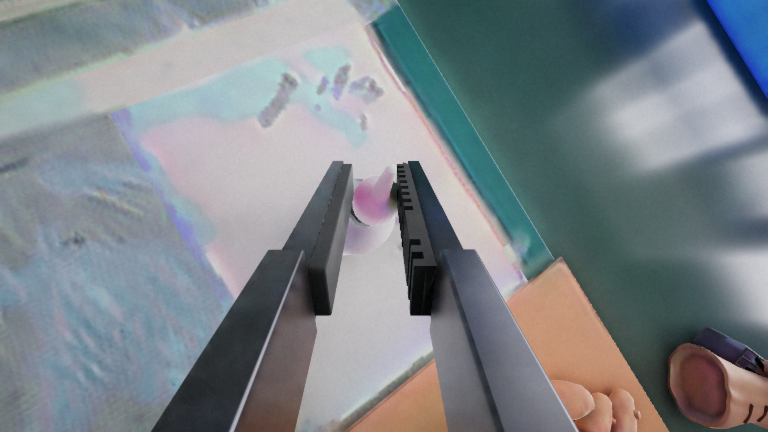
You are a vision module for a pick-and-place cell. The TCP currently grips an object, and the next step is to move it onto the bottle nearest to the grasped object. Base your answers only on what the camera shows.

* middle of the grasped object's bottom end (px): (374, 204)
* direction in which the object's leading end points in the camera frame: [-0.14, 0.22, 0.96]

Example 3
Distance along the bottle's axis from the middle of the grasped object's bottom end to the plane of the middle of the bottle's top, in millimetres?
Can't tell exactly when looking along the axis: about 0 to 6 mm. A side view would settle it.
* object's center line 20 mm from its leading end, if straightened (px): (386, 191)
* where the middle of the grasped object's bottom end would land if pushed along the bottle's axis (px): (373, 205)

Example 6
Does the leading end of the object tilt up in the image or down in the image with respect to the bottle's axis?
down

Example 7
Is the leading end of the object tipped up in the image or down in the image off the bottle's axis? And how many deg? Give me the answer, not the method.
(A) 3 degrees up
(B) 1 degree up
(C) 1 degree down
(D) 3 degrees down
D

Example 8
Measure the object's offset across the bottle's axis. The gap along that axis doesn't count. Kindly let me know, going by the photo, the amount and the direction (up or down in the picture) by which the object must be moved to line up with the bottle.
Down, 1.1 mm

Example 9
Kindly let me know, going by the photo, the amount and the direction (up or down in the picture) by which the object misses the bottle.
Up, 1.1 mm

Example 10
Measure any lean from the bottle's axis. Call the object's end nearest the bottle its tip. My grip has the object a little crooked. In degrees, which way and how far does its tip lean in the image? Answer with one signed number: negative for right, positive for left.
-4°

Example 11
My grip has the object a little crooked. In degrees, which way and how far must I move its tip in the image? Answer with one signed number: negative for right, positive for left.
4°

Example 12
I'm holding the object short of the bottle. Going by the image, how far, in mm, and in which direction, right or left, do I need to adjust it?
2.7 mm, left

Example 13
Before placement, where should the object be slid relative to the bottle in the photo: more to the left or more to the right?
It should be slid more to the left.
